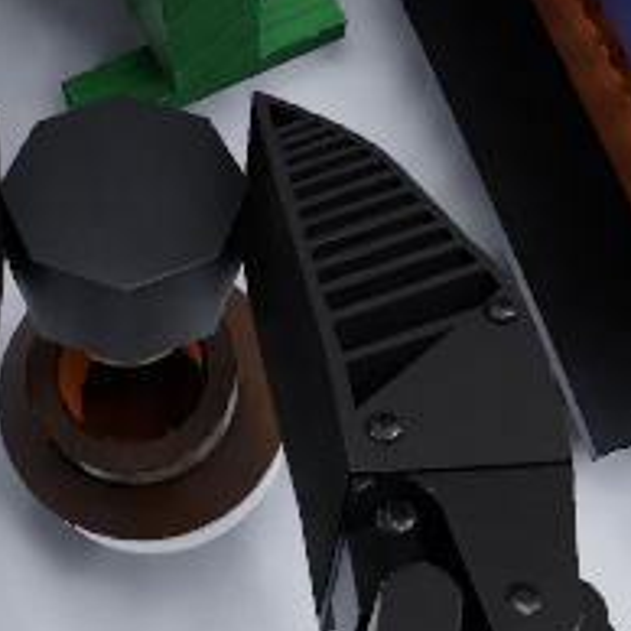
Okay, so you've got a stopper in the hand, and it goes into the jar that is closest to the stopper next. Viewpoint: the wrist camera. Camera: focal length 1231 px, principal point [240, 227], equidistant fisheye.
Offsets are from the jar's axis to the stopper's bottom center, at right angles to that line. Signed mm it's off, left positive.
-2 mm
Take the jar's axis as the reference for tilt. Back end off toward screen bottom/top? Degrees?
Toward screen top, 17°
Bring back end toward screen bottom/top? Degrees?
Toward screen bottom, 17°
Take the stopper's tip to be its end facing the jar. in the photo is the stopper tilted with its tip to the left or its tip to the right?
left
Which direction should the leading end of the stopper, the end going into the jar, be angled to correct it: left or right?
right
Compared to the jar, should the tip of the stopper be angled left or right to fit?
Right.
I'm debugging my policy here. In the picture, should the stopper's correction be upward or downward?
Downward
